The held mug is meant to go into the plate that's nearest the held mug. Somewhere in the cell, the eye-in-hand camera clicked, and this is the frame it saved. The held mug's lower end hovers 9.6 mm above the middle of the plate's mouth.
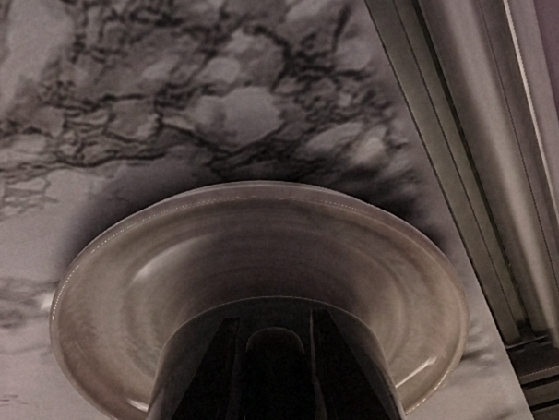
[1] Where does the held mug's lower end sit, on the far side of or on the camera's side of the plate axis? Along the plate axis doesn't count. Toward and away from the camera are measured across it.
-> camera's side
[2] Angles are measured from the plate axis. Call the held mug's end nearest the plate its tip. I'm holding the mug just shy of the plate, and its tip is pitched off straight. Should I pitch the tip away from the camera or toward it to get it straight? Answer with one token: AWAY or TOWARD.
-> AWAY
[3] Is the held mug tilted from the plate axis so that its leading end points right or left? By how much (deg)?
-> 0°
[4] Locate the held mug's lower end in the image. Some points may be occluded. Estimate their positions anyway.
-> (270, 359)
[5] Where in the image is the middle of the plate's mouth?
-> (260, 358)
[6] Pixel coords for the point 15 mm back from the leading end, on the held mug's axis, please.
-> (272, 397)
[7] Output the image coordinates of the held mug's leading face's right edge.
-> (375, 355)
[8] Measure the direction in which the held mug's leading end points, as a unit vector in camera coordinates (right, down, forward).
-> [-0.02, -0.56, 0.83]
